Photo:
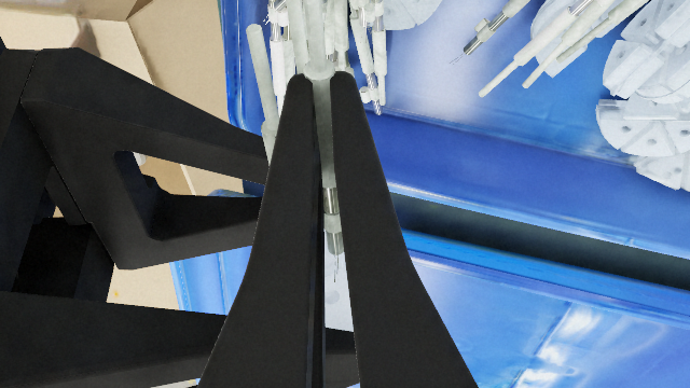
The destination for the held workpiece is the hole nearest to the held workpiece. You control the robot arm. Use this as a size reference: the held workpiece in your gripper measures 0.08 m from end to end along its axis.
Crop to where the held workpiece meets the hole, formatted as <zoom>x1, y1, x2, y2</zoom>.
<zoom>270, 190, 420, 340</zoom>
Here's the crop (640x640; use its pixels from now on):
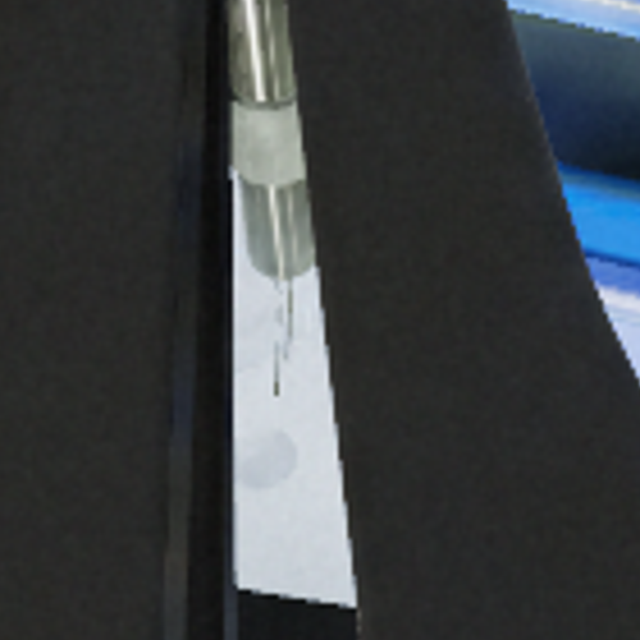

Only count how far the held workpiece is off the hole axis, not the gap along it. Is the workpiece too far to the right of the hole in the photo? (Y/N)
Y

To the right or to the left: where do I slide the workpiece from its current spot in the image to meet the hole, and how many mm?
To the left, 1.7 mm

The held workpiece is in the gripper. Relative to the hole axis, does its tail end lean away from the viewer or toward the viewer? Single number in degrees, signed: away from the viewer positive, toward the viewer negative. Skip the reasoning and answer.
-1.1

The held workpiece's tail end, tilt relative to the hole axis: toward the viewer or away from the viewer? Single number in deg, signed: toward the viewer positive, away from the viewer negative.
1.1
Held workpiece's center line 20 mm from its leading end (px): [258, 143]
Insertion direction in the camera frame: [0.07, 0.61, 0.79]
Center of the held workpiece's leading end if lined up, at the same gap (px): [255, 430]

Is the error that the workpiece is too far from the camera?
Yes

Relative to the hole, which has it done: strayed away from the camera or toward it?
away
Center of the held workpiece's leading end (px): [282, 377]
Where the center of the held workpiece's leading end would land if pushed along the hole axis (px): [286, 407]
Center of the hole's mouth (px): [260, 460]
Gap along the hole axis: 2.9 mm
